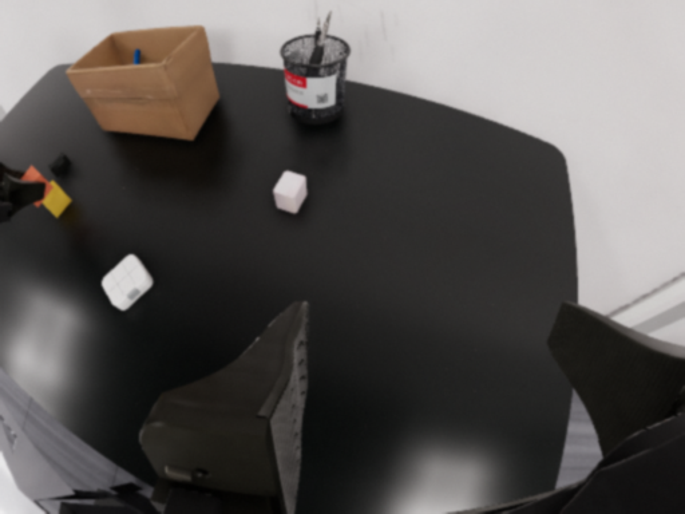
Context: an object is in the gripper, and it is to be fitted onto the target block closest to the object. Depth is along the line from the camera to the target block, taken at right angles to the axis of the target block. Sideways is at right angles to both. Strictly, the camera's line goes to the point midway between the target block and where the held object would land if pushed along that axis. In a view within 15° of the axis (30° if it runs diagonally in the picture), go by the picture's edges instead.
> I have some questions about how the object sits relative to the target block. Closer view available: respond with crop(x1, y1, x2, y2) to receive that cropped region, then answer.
crop(0, 130, 140, 270)
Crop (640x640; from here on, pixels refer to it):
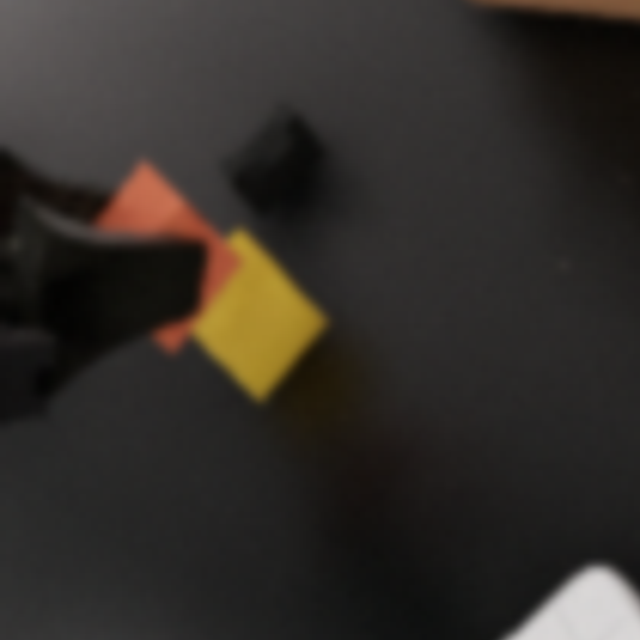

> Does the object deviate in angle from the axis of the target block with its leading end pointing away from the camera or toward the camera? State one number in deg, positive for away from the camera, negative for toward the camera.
5

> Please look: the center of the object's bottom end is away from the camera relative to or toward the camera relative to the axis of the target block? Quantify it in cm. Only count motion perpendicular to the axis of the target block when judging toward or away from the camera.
Can't tell exactly from this view: probably between 1.40 cm toward and 0.30 cm away. A closer look or another angle would help.

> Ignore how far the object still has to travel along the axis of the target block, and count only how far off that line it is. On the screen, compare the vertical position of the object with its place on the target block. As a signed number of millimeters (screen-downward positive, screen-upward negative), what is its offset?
+7.6 mm
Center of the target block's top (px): (222,286)
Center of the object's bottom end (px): (188,285)
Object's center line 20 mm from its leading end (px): (151,251)
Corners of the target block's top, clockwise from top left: (238,226), (277,265), (206,349), (170,306)
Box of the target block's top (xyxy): [170, 226, 277, 349]
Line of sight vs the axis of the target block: 58 degrees
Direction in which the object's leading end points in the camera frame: [-0.08, 0.36, 0.93]
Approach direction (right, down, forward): [-0.04, 0.44, 0.89]
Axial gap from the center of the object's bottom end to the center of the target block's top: 1.74 cm
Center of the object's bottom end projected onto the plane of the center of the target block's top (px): (219,318)
